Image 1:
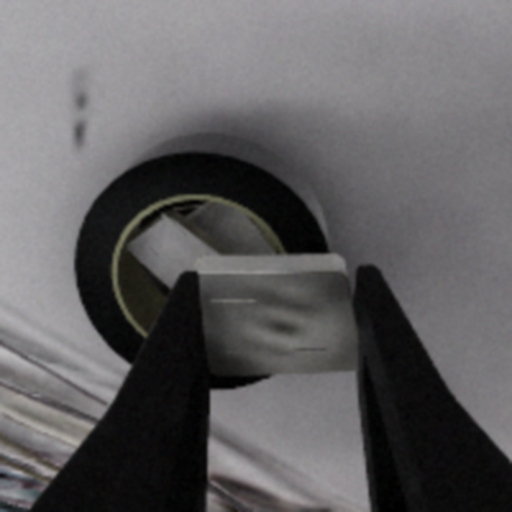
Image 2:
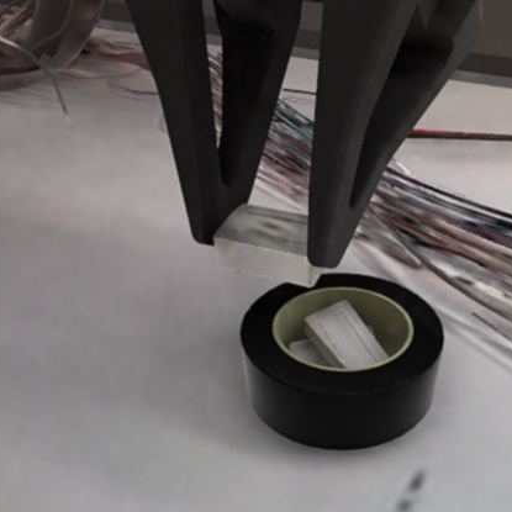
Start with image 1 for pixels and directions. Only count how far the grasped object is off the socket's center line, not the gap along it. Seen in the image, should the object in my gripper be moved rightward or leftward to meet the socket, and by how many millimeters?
Leftward, 16.4 mm
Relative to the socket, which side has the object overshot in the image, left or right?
Right
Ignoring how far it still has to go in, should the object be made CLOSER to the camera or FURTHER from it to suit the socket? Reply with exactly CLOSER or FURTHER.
FURTHER
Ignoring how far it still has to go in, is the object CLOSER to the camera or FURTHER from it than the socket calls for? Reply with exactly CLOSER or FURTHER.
CLOSER
